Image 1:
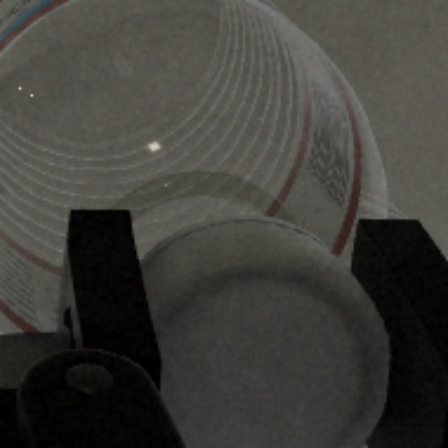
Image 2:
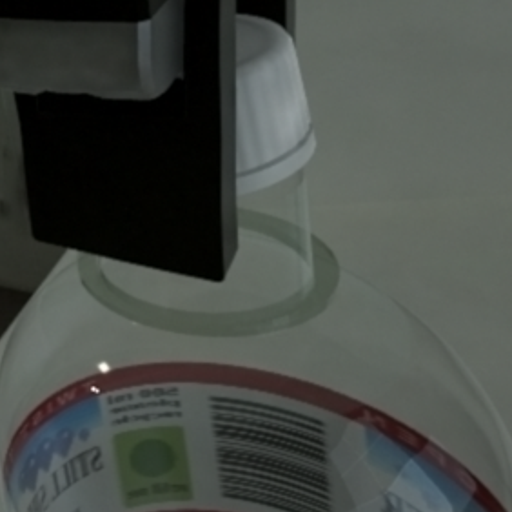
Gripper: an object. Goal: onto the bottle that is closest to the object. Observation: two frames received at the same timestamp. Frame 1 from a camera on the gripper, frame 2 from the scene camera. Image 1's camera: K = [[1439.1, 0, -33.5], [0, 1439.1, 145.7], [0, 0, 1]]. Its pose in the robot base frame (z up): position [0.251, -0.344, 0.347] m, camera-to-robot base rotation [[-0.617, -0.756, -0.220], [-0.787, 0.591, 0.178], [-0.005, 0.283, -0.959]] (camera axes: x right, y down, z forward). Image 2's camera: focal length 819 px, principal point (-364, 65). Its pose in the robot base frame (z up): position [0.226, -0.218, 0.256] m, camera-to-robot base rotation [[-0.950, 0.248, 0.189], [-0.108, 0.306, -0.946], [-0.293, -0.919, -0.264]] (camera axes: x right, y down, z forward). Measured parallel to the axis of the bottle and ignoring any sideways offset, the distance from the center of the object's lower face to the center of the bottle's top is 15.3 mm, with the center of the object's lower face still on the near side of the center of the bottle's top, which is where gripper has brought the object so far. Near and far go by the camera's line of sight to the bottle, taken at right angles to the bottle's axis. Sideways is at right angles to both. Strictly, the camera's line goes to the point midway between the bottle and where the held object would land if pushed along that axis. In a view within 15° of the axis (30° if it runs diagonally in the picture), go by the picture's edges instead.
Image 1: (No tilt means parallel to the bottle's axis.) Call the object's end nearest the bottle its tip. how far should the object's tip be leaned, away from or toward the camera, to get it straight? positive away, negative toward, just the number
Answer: -4°

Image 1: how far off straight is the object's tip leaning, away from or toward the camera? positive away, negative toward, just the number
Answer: +4°

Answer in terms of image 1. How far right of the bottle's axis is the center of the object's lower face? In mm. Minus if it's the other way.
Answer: +2.4

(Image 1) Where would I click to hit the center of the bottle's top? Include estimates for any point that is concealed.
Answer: (196, 287)

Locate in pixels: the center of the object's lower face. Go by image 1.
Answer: (237, 332)

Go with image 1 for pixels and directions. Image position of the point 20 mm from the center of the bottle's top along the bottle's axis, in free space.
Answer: (223, 355)

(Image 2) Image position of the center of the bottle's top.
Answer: (197, 258)

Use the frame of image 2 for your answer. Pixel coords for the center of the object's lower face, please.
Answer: (182, 149)

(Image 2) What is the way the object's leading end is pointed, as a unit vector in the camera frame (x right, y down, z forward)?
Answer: [0.35, 0.91, 0.21]

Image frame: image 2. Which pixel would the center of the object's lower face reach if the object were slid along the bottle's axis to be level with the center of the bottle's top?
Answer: (195, 248)

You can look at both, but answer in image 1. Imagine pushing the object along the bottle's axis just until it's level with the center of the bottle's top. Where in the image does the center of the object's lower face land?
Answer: (215, 282)
